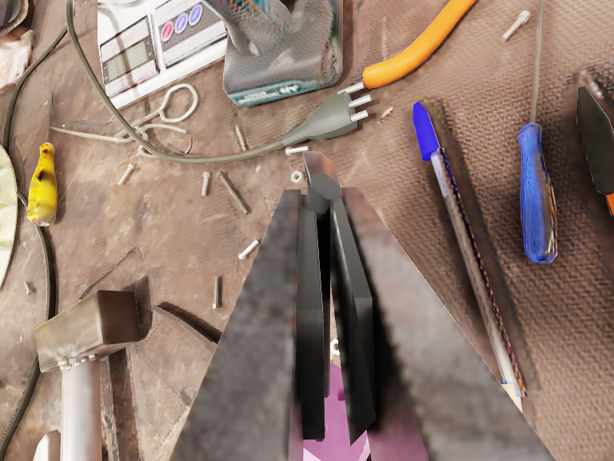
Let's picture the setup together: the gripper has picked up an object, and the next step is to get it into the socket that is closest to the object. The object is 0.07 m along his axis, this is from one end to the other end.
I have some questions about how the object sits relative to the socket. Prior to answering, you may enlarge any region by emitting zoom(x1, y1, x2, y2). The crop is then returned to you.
zoom(270, 311, 420, 461)
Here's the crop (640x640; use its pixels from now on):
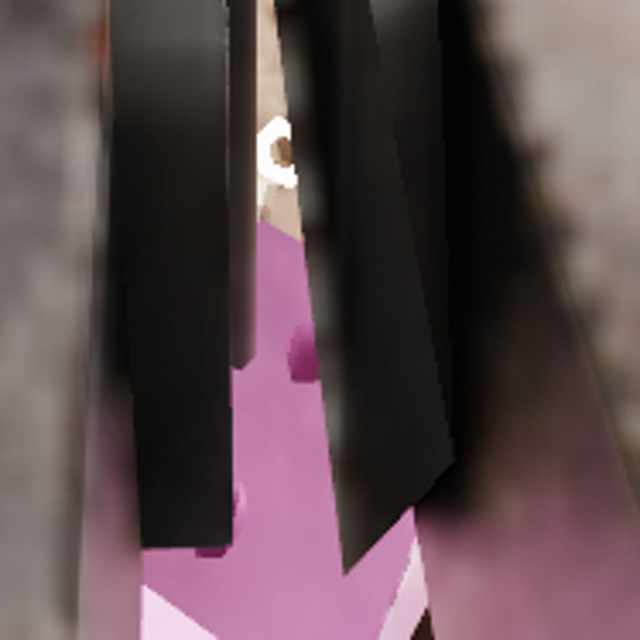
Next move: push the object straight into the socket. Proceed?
No. Swing the object's rear end 10° to the right, pivoting on its leading end. Then slide it straight in.
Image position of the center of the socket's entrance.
(217, 517)
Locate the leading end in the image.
(246, 359)
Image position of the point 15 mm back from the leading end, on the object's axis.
(238, 203)
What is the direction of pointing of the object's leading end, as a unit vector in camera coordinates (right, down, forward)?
[0.06, 0.88, 0.47]
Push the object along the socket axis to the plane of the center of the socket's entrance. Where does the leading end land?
(212, 507)
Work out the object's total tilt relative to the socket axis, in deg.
10°
